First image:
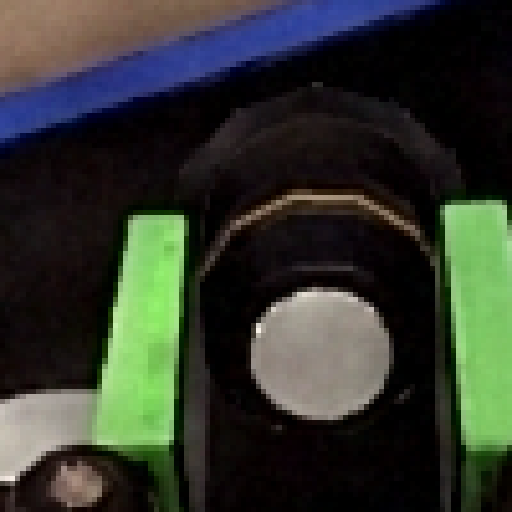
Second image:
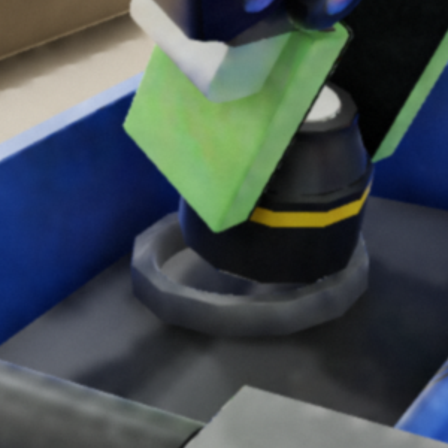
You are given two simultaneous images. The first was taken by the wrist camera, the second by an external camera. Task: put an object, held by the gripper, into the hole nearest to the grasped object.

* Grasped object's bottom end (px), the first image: (321, 277)
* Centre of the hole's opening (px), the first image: (322, 240)
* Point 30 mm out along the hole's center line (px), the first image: (316, 272)
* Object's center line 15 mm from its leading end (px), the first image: (321, 322)
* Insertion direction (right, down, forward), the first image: [0.03, 0.10, 1.00]
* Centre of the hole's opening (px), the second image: (248, 246)
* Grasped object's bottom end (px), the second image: (267, 234)
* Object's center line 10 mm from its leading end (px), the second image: (276, 181)
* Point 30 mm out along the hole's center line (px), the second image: (245, 71)
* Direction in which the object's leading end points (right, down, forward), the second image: [-0.13, 0.84, 0.53]
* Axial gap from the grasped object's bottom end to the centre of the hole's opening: 3.7 mm
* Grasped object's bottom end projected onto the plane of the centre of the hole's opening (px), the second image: (267, 255)
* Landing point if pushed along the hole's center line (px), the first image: (322, 273)
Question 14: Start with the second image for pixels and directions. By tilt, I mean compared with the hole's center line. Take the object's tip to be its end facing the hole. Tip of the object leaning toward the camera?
No
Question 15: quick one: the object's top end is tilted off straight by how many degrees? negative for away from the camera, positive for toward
+7.9°
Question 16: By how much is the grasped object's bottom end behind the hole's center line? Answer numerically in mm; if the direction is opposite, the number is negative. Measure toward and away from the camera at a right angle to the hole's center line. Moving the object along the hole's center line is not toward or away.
-3.1
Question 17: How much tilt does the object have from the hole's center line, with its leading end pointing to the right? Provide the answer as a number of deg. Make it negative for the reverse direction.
-8.9
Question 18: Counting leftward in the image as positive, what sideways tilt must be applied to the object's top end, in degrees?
8.9°
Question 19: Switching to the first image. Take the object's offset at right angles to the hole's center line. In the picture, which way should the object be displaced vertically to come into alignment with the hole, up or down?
Up
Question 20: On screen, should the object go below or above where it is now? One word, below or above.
above
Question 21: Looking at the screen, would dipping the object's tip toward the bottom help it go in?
Yes
